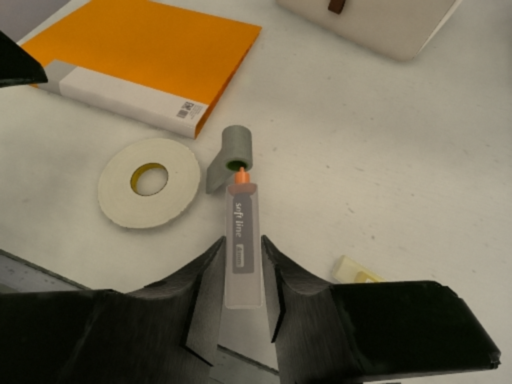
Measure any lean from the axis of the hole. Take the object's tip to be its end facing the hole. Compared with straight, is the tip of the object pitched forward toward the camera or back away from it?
The tip is pitched forward toward the camera.
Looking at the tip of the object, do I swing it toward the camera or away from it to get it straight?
Away
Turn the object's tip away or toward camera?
away
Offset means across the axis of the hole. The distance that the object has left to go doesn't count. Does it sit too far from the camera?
No.
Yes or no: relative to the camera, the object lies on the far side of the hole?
No
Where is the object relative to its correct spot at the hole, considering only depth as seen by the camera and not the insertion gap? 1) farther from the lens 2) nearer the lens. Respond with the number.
2
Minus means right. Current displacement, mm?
-4 mm
